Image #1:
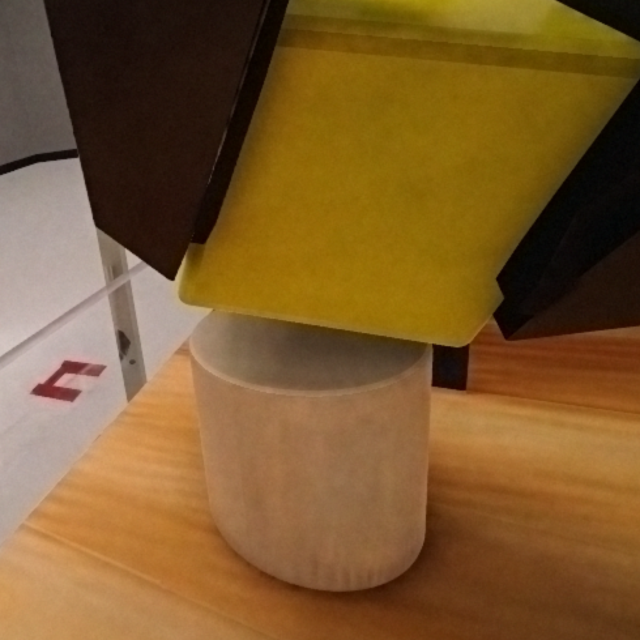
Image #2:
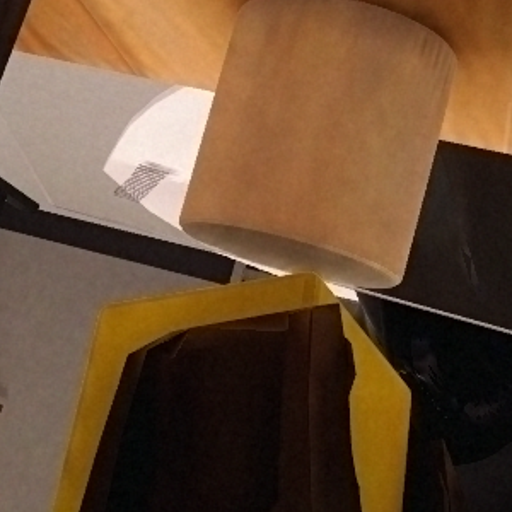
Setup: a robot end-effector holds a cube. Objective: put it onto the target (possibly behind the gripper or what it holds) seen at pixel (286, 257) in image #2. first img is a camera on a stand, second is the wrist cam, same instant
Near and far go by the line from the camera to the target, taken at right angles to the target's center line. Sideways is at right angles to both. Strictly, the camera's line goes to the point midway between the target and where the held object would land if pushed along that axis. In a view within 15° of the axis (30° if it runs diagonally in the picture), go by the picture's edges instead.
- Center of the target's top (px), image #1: (299, 330)
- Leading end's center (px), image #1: (296, 246)
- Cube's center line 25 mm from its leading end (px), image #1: (384, 33)
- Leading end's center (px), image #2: (258, 344)
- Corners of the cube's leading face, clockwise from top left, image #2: (96, 301), (317, 264), (415, 387), (210, 409)
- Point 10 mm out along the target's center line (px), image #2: (265, 334)
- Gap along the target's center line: 11.6 mm
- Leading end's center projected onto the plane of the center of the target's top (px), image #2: (282, 256)
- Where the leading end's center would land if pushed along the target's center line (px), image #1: (300, 328)

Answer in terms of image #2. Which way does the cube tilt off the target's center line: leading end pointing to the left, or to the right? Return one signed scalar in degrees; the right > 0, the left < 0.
-6

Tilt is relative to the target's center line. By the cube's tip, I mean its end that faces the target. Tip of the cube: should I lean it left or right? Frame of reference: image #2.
Right.

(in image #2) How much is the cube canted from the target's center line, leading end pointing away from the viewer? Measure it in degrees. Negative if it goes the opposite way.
25

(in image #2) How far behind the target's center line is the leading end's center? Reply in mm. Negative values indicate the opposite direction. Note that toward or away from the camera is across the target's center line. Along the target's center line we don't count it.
0.0
